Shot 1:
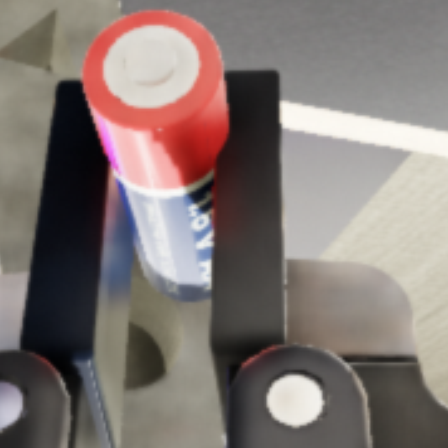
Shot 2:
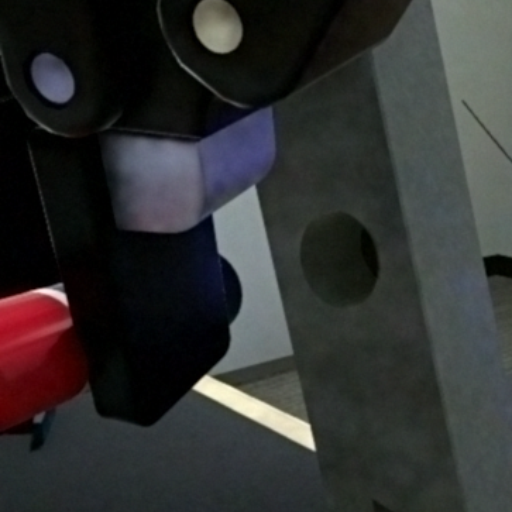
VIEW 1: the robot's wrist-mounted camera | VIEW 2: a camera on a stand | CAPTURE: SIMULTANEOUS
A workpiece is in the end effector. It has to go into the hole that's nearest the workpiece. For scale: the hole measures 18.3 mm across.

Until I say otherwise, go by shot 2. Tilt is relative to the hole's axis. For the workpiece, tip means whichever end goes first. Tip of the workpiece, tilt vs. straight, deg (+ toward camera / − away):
-14°
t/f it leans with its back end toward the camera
true
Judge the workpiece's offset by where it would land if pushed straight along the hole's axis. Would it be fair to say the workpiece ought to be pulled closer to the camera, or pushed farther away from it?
pulled
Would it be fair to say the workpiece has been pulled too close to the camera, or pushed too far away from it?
pushed
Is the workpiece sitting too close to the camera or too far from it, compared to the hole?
Too far
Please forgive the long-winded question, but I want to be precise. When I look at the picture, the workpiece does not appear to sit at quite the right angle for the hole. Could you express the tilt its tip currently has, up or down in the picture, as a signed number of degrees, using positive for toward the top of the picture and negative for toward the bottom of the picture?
+3°
